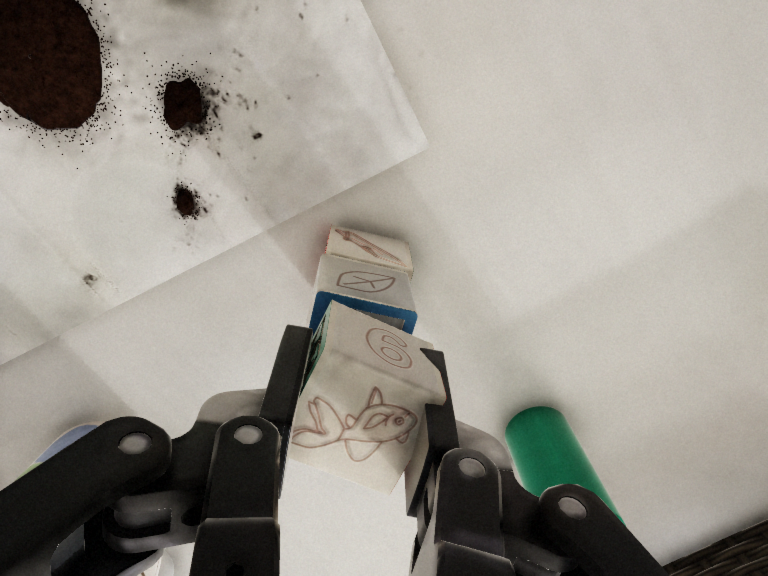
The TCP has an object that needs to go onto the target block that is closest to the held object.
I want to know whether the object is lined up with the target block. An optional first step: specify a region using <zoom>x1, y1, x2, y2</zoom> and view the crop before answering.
<zoom>210, 230, 490, 510</zoom>
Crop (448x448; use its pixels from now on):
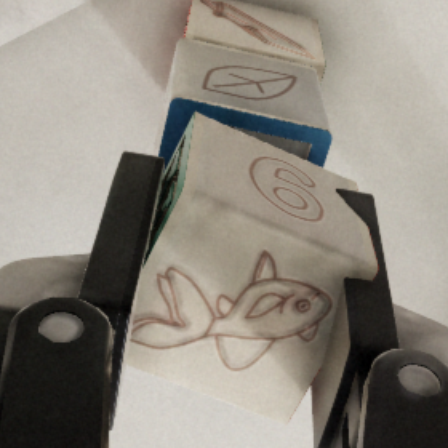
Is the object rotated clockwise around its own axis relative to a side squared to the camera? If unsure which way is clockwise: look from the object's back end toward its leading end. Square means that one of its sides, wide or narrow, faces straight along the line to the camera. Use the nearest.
Yes
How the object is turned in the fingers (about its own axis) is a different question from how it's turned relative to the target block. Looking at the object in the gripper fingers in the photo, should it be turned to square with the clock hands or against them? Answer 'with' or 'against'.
against
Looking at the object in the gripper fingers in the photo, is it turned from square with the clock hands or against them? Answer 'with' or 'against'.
with
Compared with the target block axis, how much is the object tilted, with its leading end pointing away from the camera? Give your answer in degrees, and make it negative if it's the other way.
5
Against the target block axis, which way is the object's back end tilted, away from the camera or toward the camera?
Toward
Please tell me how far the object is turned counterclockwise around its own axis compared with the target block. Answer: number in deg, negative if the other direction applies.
-12
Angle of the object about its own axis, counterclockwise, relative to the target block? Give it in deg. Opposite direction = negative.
-12
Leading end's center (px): [238, 217]
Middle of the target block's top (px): [234, 185]
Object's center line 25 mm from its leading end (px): [237, 296]
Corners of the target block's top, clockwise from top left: [170, 96], [336, 133], [293, 265], [138, 235]
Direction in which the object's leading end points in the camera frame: [-0.04, -0.33, 0.94]
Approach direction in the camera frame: [-0.04, -0.42, 0.91]
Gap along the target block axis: 10.2 mm
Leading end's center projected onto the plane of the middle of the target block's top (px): [238, 186]
